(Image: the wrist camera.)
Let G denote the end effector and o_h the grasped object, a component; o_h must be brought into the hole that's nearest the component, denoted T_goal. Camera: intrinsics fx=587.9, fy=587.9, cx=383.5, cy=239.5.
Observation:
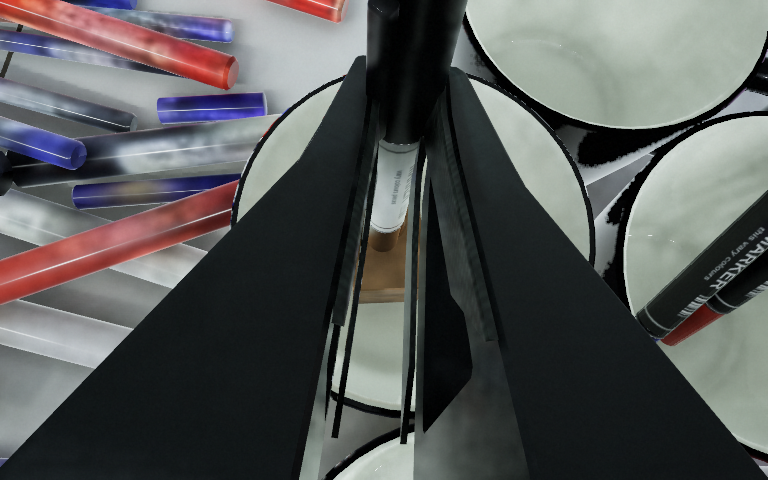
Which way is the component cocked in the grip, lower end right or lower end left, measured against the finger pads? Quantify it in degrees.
right, 2 degrees

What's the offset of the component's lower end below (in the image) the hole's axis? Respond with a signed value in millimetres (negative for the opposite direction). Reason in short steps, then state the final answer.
Lower end at (382, 237), hole at (385, 220)
Gap along the axis ≈ 2.7 mm
Pushed straight in, it lands at (382, 239)
Its miss has a component of 19.0 px down in the image
Scale that way ≈ 2.84 px/mm
Offset = 19.0 / 2.84 = 6.7 mm
Final answer: 6.7
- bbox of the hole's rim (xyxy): [366, 201, 405, 239]
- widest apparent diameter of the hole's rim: 39 px
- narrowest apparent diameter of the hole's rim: 38 px
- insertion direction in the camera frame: [-0.04, 0.24, 0.97]
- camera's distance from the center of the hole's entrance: 20.1 cm
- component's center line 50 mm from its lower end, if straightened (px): (389, 190)
